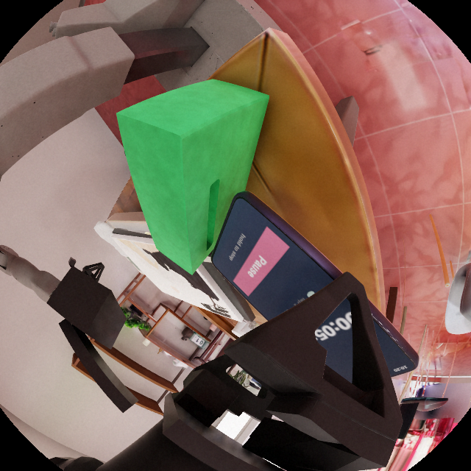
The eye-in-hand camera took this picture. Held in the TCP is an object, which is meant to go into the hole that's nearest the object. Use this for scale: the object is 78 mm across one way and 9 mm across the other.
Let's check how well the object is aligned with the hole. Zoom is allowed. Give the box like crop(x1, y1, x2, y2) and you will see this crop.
crop(190, 100, 470, 380)
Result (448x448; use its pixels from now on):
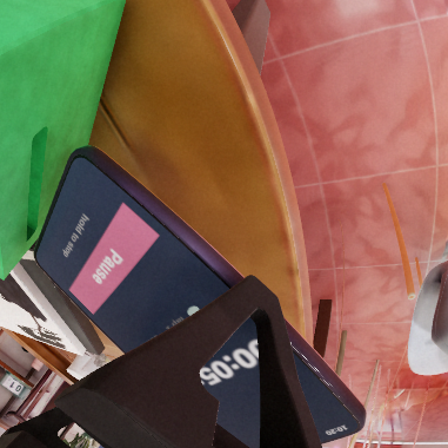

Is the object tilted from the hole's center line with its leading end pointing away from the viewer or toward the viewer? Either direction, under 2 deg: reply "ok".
away

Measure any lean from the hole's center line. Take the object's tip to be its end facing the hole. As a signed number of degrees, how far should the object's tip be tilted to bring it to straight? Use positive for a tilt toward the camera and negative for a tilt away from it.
+8°

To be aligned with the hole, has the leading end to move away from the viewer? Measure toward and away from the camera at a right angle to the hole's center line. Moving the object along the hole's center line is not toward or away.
no

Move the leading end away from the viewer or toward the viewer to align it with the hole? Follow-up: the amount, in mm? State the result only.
toward, 2.6 mm

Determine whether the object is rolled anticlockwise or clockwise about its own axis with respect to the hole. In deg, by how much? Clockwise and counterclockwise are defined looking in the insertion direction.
clockwise, 13 deg

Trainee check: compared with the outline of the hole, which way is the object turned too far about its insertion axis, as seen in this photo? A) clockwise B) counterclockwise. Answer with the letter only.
A

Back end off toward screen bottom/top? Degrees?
Toward screen bottom, 12°

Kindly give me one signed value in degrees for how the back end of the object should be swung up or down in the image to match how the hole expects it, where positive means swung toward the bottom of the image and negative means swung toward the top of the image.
-12°

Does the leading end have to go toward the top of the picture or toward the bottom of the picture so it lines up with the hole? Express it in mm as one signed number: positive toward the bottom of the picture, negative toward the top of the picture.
-0.3

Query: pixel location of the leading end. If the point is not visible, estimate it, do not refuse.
[53, 207]

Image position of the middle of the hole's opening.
[34, 194]

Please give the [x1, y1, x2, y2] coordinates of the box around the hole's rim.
[26, 126, 46, 241]

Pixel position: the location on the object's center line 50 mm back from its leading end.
[134, 285]

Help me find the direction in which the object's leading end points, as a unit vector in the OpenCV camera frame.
[-0.69, -0.66, 0.30]

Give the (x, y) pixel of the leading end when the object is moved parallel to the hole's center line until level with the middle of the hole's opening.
[35, 196]

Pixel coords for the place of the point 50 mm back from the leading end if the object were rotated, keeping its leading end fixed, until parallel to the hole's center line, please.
[148, 266]

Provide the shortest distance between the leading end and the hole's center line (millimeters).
2.6 mm
